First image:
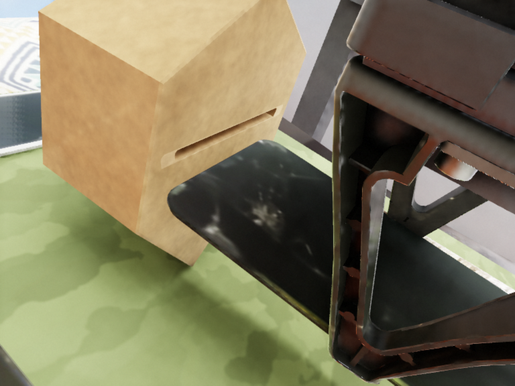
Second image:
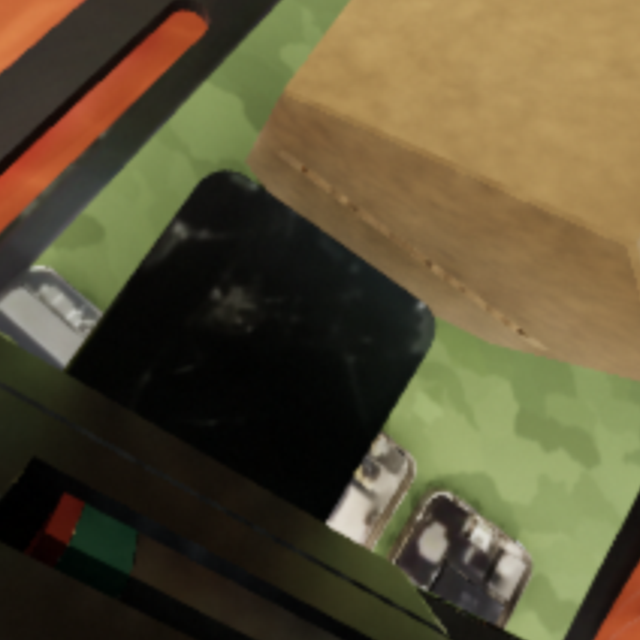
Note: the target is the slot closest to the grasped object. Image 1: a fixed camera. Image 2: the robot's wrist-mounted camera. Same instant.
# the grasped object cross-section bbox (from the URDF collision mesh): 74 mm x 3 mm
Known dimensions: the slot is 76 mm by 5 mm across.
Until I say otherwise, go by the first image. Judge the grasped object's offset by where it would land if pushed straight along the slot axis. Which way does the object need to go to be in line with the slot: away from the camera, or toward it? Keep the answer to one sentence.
It needs to go away from the camera.

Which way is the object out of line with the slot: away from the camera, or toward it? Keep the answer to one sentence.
It is out of line toward the camera.

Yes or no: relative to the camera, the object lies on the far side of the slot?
No

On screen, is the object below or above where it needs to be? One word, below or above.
below

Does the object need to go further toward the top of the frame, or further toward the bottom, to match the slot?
Further toward the top

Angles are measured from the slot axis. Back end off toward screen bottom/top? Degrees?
Toward screen bottom, 3°

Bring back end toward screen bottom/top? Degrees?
Toward screen top, 3°

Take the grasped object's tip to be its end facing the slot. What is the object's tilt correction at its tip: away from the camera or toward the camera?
The tip needs 3° away from the camera.

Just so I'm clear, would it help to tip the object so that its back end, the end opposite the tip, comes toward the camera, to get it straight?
Yes

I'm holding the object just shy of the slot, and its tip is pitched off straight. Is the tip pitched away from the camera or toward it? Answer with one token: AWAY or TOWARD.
TOWARD
